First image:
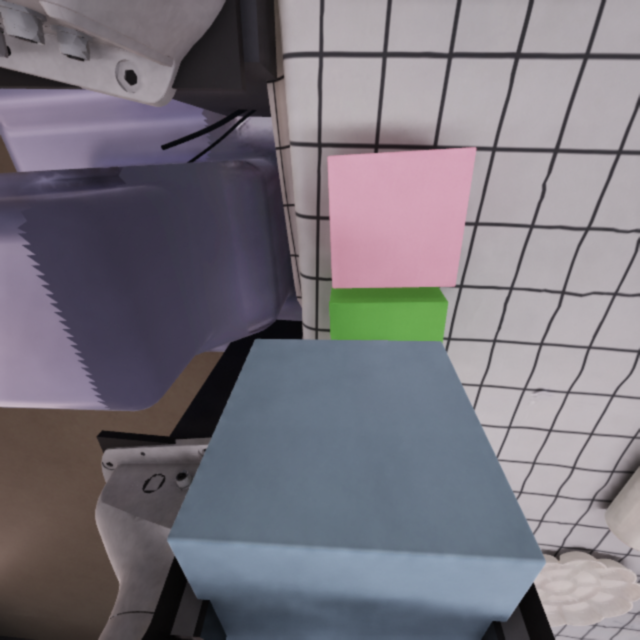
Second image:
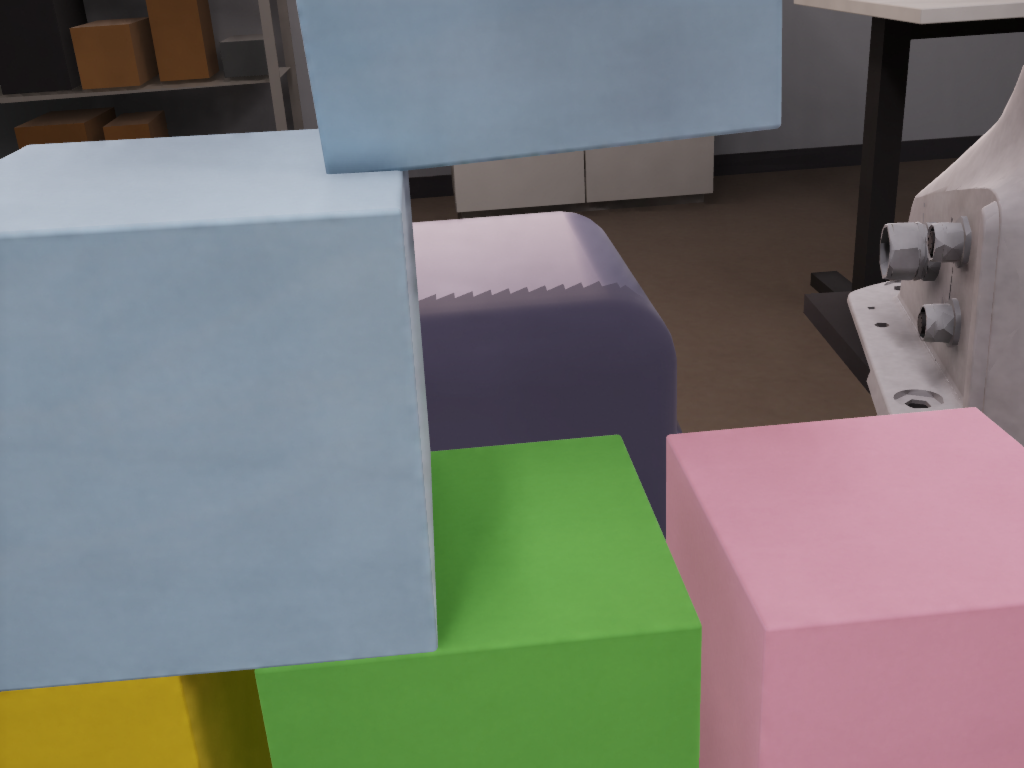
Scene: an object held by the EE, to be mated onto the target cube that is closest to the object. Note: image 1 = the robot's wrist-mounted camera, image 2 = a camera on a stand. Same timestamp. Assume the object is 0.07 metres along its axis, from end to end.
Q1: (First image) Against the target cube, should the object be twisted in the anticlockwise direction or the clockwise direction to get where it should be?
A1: anticlockwise
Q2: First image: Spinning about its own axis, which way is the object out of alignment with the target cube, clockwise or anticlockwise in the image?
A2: It's out clockwise.
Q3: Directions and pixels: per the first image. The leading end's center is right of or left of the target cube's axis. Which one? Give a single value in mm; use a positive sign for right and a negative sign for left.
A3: -23.6
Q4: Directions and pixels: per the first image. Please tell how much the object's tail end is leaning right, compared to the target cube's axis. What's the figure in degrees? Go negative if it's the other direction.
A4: 1
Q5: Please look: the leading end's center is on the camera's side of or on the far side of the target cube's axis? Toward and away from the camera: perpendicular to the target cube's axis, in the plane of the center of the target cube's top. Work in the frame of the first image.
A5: camera's side
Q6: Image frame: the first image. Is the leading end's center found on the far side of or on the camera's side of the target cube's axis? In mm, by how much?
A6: 6.0 mm to the camera's side
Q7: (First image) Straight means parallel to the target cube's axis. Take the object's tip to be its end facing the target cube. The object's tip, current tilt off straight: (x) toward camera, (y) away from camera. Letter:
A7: x
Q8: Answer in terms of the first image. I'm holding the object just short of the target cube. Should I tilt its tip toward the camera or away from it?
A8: Away from the camera.
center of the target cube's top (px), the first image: (386,332)
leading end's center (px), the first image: (345,407)
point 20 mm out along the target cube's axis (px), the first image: (389,350)
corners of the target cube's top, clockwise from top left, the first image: (328,302), (449,301), (441,360), (330,360)
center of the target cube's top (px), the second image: (547,523)
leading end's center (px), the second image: (536,114)
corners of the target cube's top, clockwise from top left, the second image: (432,448), (622,431), (706,625), (440,652)
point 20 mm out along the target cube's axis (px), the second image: (542,426)
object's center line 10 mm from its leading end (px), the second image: (531,57)
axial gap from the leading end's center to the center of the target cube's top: 71.2 mm
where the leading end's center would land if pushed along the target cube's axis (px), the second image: (552,462)
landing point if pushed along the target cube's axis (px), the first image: (347,327)
